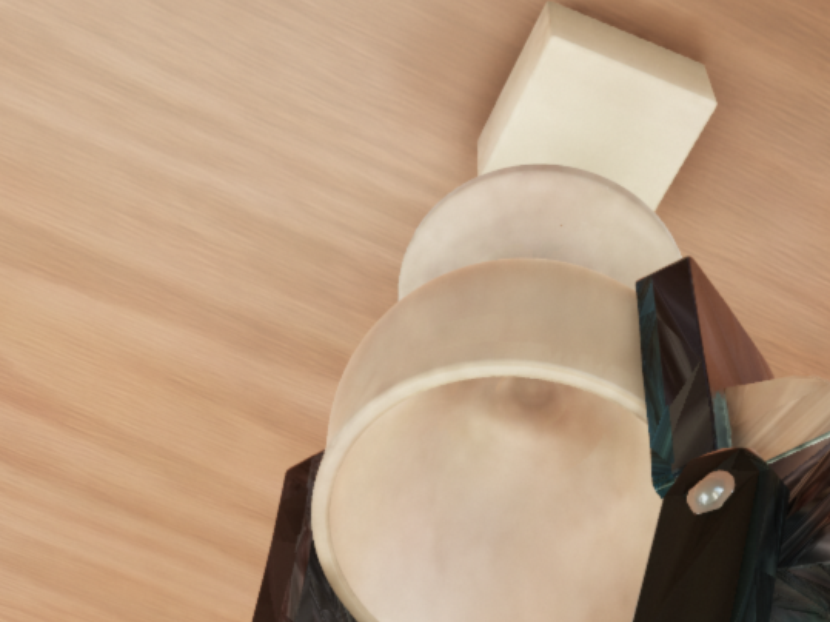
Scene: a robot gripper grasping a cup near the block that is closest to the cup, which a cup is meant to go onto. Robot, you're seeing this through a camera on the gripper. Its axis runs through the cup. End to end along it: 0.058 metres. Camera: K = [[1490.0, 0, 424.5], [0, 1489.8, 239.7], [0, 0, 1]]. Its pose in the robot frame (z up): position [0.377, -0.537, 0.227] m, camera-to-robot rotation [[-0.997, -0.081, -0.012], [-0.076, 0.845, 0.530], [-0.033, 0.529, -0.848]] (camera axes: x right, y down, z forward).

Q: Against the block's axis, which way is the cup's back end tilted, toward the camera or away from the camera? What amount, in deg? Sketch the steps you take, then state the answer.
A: If it were straight, the cup would be seen about 34° from end-on
It's seen about 29° from end-on
Its back end leans 34 - 29 = 5° toward the camera, so its leading end points away from the camera
So: 5 degrees toward
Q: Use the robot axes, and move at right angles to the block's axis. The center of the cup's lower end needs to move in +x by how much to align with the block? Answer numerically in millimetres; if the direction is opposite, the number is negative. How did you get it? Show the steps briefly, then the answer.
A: Move right ≈ 10.1 mm, along [-0.98, -0.21, 0.00]
Move away from the camera ≈ -6.4 mm, along [-0.21, 0.98, 0.00]
x: 10.1 × -0.98 + -6.4 × -0.21 = -8.6 mm
So: -8.6
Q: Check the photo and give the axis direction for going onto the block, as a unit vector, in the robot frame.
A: [0.00, 0.00, -1.00]
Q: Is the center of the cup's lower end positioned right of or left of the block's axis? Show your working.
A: Leading end at (543, 290), block at (595, 144)
Gap along the axis ≈ 30.7 mm
Pushed straight on, it lands at (536, 185)
Its miss has a component of 62.7 px left
Scale that way ≈ 6.22 px/mm
Offset = 62.7 / 6.22 = 10.1 mm
So: left
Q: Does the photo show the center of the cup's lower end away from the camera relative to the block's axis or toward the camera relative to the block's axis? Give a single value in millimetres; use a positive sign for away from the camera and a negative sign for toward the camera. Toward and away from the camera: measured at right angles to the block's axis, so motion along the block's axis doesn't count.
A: 6.4
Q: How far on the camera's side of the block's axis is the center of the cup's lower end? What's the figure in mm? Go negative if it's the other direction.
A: -6.4
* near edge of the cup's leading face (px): (530, 160)
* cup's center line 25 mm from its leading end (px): (532, 382)
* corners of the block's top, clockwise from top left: (551, 33), (721, 102), (636, 246), (475, 185)
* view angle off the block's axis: 29 degrees
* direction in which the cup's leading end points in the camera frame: [0.13, -0.45, 0.88]
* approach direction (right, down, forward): [0.03, -0.53, 0.85]
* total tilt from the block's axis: 7 degrees
